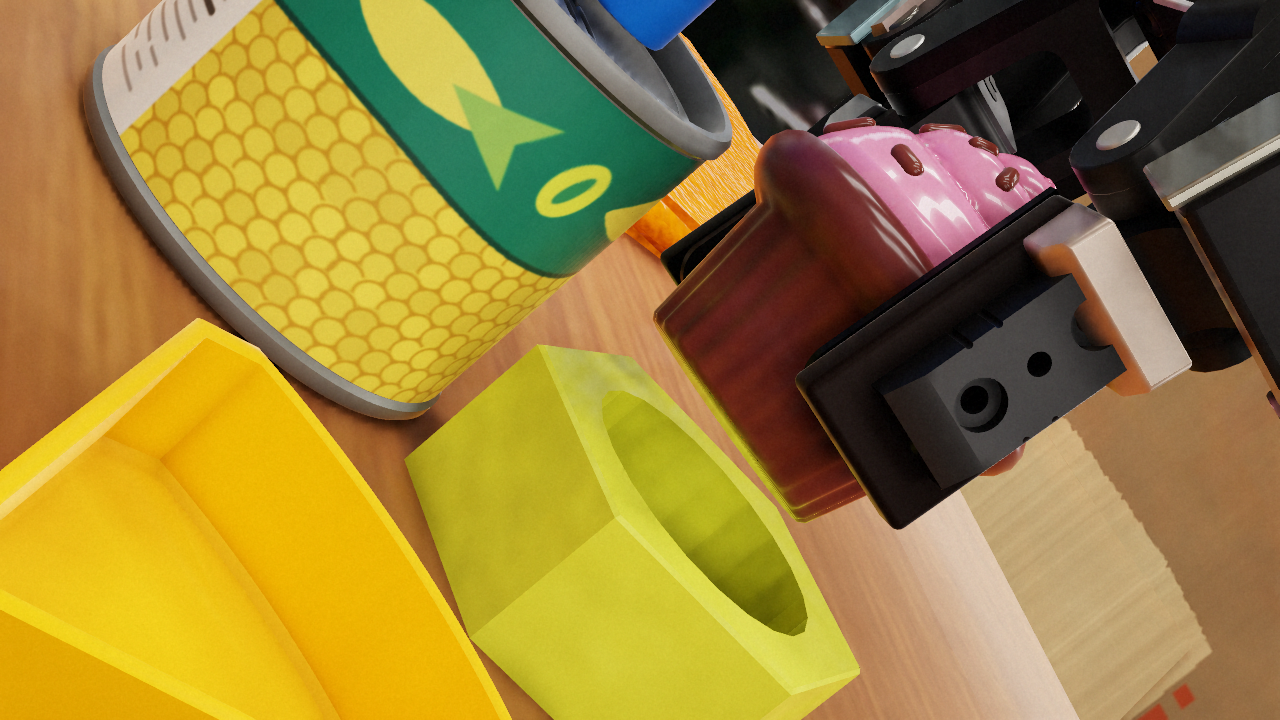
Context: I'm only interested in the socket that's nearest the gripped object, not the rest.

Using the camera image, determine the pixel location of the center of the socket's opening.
(706, 510)

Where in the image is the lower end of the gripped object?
(724, 420)

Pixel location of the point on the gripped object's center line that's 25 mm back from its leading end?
(883, 307)

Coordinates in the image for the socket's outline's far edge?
(735, 484)

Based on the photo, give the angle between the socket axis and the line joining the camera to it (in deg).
75

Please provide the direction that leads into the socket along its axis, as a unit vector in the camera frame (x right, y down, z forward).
[-0.74, 0.63, 0.25]

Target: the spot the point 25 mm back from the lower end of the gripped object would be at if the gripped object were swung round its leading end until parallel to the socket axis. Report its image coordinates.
(874, 296)

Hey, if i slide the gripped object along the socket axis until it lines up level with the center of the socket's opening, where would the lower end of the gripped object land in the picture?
(660, 473)

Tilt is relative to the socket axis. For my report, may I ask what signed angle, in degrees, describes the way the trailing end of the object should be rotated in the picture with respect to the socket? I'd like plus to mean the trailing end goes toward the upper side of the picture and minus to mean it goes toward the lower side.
+4°

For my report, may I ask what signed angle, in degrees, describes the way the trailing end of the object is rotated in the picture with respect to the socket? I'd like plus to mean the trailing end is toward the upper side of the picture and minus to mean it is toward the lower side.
-4°

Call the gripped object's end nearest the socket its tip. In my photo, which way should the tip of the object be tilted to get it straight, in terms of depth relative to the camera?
Away from the camera

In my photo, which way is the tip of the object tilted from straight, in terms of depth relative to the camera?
Toward the camera

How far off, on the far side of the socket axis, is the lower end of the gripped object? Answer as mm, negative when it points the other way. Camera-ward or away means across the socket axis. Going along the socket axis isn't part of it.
-5.4
